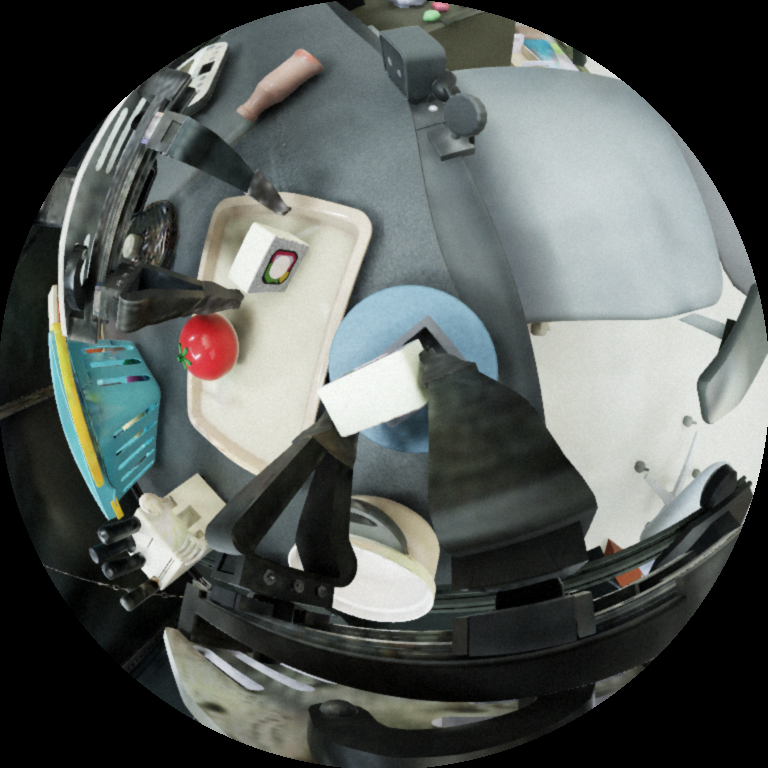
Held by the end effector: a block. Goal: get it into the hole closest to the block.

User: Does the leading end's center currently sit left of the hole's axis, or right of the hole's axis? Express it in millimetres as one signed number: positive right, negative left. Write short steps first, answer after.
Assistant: Leading end at (393, 374), hole at (408, 375)
Gap along the axis ≈ 6.4 mm
Pushed straight in, it lands at (396, 371)
Its miss has a component of 12.0 px left
Scale that way ≈ 2.02 px/mm
Offset = 12.0 / 2.02 = 5.9 mm
Answer: -5.9
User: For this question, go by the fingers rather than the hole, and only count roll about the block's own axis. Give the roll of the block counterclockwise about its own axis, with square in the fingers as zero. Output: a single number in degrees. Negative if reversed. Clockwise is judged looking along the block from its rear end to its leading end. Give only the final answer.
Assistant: -1
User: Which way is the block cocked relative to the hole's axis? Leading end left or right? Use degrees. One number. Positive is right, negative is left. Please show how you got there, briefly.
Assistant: Leading end at (393, 374)
30 mm back along its center line: (371, 394)
If it were straight, that would be at (374, 394)
The difference has a component of 3.6 px left
At about 2.66 px/mm, that's 3.6 / 2.66 = 1.4 mm
Its rear end leans asin(1.4 / 30) = 3° that way, so its leading end points right
Answer: 3
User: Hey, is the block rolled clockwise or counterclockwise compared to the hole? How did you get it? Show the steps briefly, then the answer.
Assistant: Across its leading end, its midline runs from (383, 354) to (403, 395)
Matched to the hole, that would run from (379, 357) to (408, 392)
So it's rolled about 15° clockwise
Answer: clockwise
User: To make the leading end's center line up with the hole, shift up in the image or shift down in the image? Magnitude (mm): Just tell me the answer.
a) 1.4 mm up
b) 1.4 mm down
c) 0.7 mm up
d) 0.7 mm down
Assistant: b
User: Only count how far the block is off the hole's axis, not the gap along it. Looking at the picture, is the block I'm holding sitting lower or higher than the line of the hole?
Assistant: higher
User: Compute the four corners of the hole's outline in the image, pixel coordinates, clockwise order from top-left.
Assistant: (359, 380), (424, 324), (461, 370), (394, 420)
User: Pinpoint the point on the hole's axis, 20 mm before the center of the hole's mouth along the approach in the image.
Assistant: (400, 386)
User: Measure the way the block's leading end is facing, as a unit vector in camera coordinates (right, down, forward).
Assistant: [0.30, -0.27, 0.91]
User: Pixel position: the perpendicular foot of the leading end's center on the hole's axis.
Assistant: (406, 378)
